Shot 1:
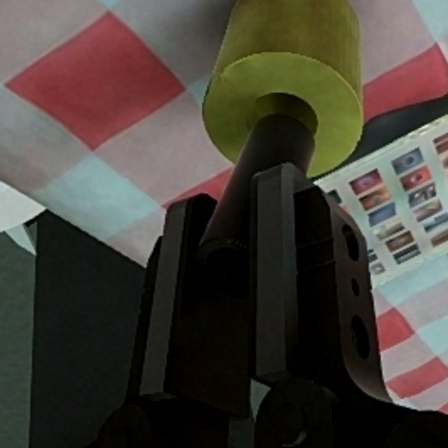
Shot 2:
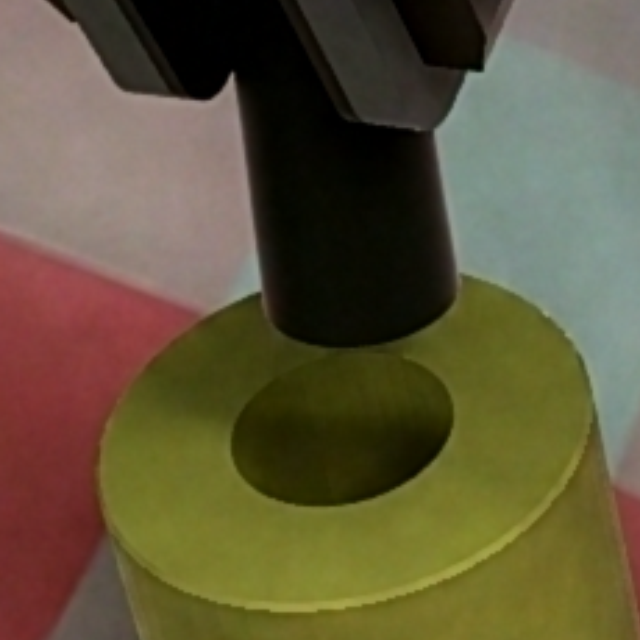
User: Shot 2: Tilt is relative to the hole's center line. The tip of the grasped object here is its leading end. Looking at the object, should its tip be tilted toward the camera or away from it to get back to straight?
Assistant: away
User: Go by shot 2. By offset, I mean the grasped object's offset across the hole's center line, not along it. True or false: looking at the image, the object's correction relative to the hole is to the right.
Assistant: False
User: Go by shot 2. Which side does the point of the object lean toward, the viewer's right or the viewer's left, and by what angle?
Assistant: The viewer's left, 4.5°
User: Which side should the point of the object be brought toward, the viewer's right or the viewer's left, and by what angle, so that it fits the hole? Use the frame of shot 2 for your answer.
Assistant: The viewer's right, 4.5°
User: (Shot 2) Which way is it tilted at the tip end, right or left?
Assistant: left
